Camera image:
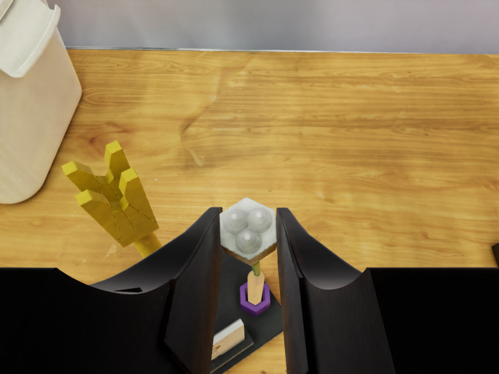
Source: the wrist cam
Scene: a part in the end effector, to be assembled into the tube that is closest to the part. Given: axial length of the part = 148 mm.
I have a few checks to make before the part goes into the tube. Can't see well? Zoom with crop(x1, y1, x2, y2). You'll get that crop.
crop(210, 210, 310, 310)
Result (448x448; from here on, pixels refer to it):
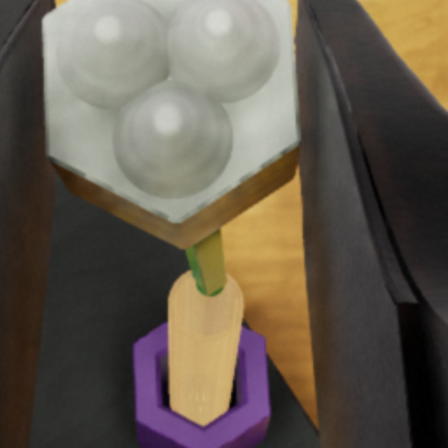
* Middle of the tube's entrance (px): (206, 303)
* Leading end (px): (210, 283)
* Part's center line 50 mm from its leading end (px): (202, 239)
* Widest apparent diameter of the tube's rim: 64 px
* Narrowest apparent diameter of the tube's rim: 62 px
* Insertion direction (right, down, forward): [0.00, 0.48, 0.87]
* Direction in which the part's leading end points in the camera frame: [0.04, 0.33, 0.94]
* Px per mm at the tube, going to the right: 6.0
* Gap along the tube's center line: 20.9 mm
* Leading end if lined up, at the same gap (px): (208, 267)
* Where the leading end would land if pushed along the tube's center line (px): (208, 318)
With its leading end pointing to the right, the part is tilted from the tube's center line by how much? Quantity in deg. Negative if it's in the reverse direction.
2
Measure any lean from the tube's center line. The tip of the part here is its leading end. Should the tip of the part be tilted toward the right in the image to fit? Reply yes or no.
no
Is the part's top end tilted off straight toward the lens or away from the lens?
Toward the lens, 10 degrees.
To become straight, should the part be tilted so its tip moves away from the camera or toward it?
It should be tilted so its tip moves toward the camera.
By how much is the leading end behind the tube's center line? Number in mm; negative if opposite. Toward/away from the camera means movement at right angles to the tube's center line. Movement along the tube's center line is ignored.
-2.5
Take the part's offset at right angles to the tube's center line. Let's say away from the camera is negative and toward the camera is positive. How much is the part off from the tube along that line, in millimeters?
+2.5 mm
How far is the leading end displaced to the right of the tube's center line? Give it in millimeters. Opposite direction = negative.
0.5
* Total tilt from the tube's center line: 10°
